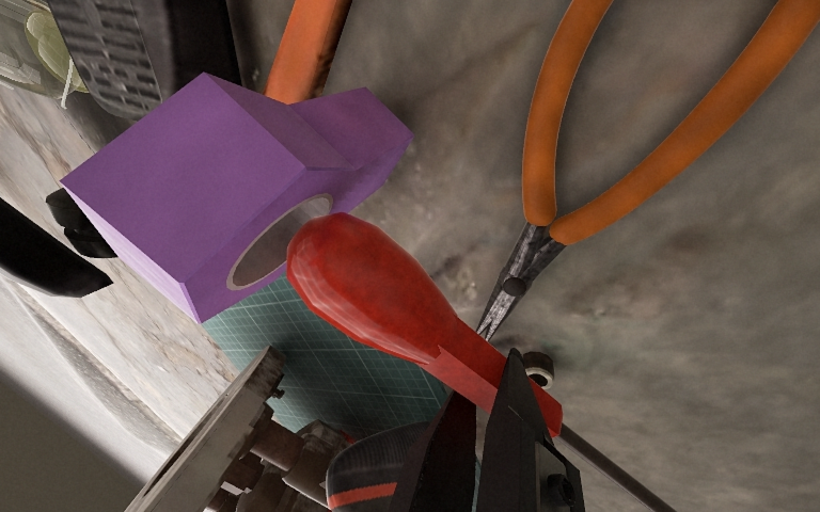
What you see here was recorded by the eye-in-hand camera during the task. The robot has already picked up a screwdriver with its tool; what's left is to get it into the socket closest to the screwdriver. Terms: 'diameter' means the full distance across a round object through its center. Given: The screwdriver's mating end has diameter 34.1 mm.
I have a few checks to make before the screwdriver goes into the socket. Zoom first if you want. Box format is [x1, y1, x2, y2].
[130, 112, 530, 512]
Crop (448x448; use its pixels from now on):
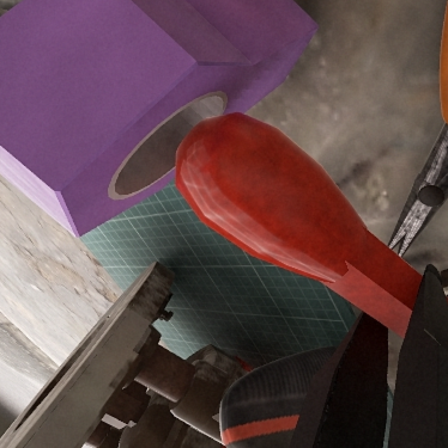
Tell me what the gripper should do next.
Tilt the screwdriver's tail end 5° down in the image and 2° closer to the camera, pivoting on its leading end. Shift the screwdriver 5.4 mm down in the image and 2.7 mm farther from the camera. Then guide it straight in.
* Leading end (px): [193, 136]
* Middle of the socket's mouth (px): [175, 145]
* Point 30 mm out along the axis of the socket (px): [250, 213]
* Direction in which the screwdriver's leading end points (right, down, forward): [-0.77, -0.62, -0.14]
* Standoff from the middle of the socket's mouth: 2.3 mm
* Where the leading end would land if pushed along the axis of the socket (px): [187, 130]
